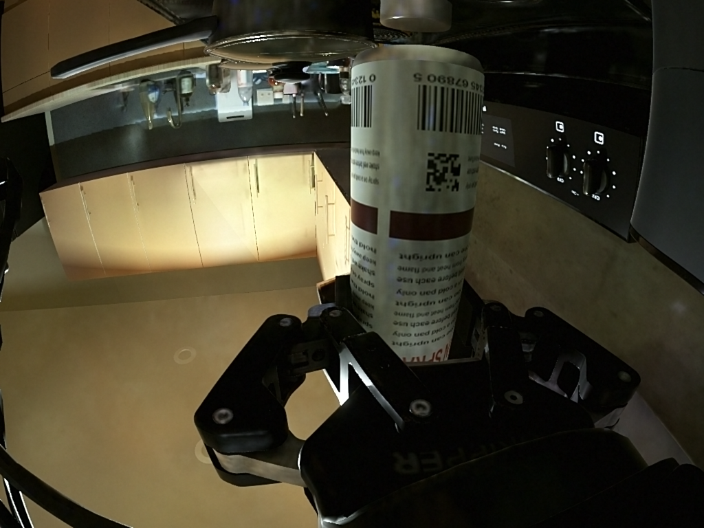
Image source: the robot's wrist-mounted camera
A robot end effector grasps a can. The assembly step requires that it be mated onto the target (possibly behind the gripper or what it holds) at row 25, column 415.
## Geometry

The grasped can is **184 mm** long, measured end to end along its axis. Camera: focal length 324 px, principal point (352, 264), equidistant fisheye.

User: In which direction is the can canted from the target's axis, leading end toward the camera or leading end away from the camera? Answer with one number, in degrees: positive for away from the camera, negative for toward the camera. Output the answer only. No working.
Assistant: 5.0

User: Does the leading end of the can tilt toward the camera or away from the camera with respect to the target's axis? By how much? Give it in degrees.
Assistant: away, 5.0 degrees

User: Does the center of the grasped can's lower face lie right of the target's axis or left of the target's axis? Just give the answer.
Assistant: right

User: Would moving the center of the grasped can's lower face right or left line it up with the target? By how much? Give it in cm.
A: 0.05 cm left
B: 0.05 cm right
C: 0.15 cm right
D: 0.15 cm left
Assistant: D

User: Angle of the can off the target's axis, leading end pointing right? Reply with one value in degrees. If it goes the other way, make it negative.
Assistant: -1.7

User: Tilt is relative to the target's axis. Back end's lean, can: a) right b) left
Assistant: a

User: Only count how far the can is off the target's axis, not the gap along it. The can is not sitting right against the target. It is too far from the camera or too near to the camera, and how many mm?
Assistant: Too far from the camera, by 11.5 mm.

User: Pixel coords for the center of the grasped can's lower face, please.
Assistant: (418, 58)

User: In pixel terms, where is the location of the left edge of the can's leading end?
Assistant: (356, 57)

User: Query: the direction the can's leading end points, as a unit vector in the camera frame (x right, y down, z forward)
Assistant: [0.01, -0.91, -0.42]

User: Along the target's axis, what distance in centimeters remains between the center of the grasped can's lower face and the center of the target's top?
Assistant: 1.16 cm

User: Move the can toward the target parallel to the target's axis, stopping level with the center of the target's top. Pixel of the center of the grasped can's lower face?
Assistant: (419, 31)
